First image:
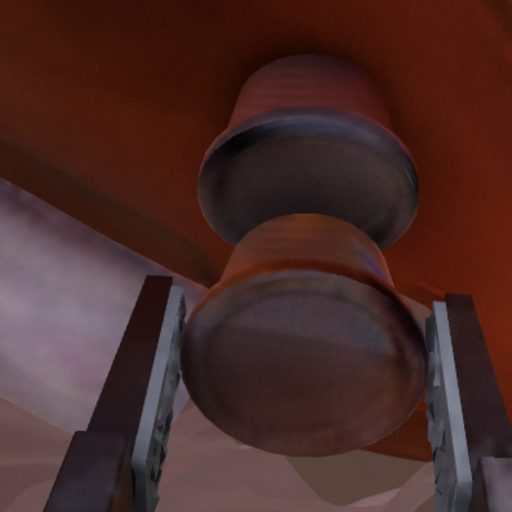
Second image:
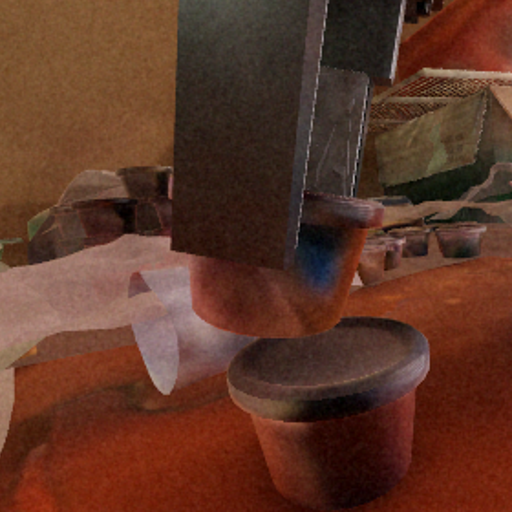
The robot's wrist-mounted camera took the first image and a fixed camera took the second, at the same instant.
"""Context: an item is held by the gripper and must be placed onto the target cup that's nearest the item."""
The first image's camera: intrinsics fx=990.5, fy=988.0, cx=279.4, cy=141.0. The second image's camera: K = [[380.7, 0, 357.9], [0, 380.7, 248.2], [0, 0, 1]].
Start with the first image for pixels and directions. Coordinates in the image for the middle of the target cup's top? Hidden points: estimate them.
[308, 202]

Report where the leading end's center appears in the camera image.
[307, 276]

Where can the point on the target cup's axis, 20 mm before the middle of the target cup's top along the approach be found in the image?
[305, 290]

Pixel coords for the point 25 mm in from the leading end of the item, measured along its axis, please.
[303, 370]

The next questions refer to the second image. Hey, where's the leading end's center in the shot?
[269, 311]

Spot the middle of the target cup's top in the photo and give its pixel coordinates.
[328, 344]

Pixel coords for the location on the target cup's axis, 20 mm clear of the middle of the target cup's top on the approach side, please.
[317, 250]

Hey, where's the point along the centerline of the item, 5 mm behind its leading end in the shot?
[272, 288]

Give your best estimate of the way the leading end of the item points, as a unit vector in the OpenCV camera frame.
[-0.15, 0.98, 0.14]

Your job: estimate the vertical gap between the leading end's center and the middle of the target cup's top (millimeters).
8.1 mm

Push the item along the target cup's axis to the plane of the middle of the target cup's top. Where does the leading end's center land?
[274, 348]

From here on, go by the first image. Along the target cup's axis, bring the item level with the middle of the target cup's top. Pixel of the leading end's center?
[308, 243]

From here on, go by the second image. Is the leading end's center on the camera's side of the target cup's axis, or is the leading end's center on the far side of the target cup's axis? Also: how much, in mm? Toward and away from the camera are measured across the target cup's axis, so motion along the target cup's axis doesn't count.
Far side, 3.1 mm

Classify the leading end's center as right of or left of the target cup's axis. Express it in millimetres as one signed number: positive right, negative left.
-11.2

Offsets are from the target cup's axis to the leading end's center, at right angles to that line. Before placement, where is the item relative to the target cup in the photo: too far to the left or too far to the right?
It's too far to the left.

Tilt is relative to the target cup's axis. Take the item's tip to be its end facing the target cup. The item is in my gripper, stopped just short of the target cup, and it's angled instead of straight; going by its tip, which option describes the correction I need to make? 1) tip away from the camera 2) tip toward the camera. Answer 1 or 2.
2

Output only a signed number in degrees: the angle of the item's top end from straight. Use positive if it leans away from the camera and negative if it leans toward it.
-4

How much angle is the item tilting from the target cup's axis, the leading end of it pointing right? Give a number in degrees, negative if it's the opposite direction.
-14

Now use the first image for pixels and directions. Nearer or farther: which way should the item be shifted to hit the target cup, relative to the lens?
Nearer

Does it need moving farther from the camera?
No.
